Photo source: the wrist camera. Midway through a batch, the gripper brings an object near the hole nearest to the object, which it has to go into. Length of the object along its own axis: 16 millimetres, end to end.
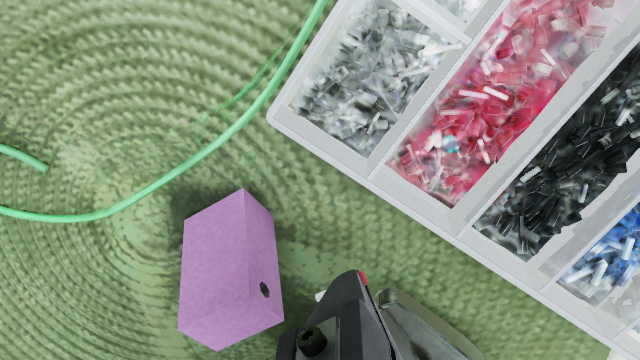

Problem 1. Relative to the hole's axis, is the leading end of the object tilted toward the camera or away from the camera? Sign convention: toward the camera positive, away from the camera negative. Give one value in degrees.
-1
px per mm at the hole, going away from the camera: 1.4
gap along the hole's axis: 18.9 mm
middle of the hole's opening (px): (264, 289)
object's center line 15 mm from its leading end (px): (362, 277)
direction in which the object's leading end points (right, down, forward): [-0.85, 0.45, 0.27]
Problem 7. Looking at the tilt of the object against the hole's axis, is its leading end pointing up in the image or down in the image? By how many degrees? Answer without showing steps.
0°
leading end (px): (316, 298)
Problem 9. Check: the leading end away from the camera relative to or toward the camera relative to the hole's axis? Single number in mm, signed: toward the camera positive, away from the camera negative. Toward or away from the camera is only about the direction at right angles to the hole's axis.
10.3
